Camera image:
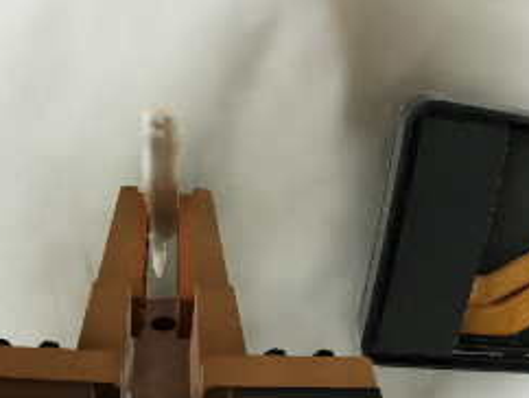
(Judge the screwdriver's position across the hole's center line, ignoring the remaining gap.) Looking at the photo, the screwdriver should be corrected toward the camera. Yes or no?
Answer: Yes
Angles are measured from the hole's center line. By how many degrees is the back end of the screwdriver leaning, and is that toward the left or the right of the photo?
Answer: 6°, toward the right.
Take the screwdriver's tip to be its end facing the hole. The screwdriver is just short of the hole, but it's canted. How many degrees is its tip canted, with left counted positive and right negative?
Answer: +6°
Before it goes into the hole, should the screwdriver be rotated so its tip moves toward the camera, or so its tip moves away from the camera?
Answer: It should be rotated so its tip moves toward the camera.
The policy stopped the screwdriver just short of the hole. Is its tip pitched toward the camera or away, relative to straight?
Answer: Its tip is pitched away from the camera.
